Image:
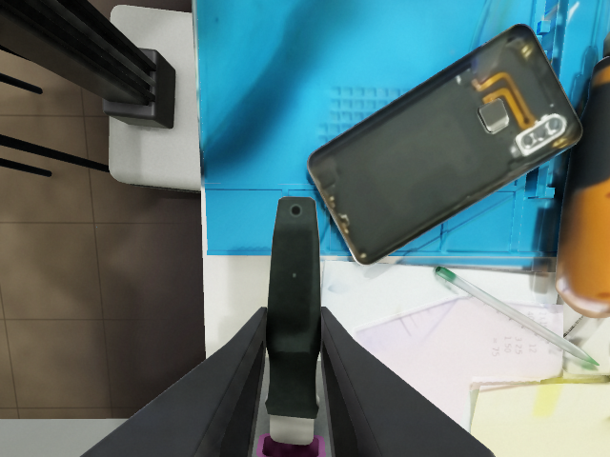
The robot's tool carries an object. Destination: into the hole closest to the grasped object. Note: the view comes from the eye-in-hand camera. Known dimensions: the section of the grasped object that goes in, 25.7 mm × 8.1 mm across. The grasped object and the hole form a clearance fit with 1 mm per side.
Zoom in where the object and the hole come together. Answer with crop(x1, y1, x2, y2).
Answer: crop(160, 227, 390, 457)
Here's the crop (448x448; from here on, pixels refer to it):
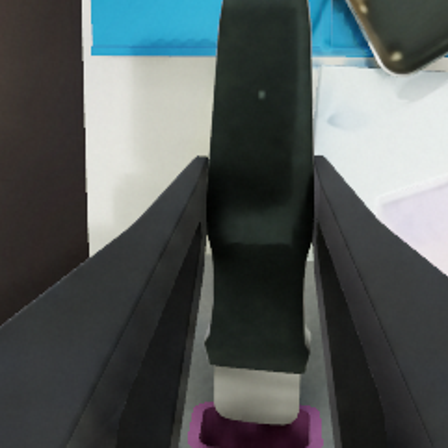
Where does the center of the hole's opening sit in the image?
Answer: (255, 426)
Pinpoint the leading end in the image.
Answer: (255, 422)
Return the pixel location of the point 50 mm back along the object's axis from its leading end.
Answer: (261, 235)
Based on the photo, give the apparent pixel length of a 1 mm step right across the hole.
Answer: 4.0
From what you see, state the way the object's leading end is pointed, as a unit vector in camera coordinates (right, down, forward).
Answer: [-0.03, 0.99, 0.10]
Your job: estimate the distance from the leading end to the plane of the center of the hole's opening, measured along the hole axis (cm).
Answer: 0.18 cm
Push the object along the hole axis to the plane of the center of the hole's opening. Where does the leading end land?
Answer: (255, 428)
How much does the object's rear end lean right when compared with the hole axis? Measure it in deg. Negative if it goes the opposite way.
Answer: -0.5
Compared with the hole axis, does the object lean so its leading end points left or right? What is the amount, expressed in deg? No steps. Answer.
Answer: right, 0.5°
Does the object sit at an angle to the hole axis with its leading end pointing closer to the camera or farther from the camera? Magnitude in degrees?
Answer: closer, 0.6°
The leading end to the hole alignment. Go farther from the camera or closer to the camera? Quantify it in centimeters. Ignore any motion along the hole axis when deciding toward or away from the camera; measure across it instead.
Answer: farther, 0.04 cm
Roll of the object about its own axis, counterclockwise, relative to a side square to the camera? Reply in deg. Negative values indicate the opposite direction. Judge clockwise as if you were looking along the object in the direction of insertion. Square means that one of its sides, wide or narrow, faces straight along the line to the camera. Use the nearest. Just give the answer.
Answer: -6.3
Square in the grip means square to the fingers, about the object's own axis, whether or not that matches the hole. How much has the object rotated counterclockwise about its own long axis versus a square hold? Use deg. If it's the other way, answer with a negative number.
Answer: -6.6
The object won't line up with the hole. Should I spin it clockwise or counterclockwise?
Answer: Spin it 4.9° counterclockwise.
